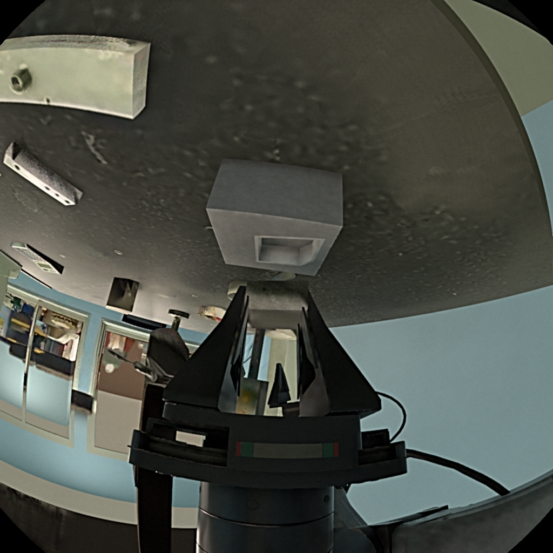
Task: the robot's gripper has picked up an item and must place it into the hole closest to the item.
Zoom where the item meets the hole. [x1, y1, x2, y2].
[220, 220, 350, 350]
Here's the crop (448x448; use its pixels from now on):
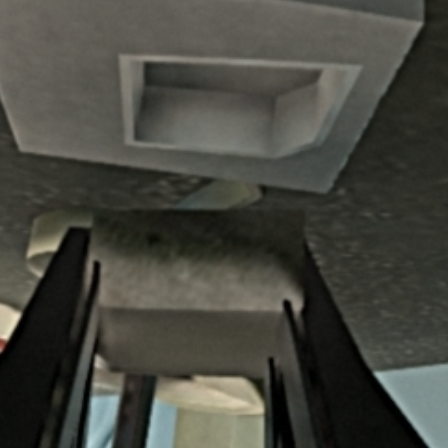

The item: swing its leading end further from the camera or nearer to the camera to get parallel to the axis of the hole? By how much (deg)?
nearer, 1.3 degrees

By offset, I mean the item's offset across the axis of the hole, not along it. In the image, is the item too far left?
Yes

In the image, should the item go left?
No

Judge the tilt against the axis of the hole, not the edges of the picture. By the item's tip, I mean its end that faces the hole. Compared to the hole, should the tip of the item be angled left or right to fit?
Right.

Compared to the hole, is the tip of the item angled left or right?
Left.
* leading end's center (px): [192, 241]
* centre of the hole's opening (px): [228, 109]
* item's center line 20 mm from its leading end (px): [185, 354]
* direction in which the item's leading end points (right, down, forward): [0.06, -0.93, 0.36]
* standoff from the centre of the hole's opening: 26 mm
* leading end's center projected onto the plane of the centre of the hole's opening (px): [210, 107]
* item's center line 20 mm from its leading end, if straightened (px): [176, 353]
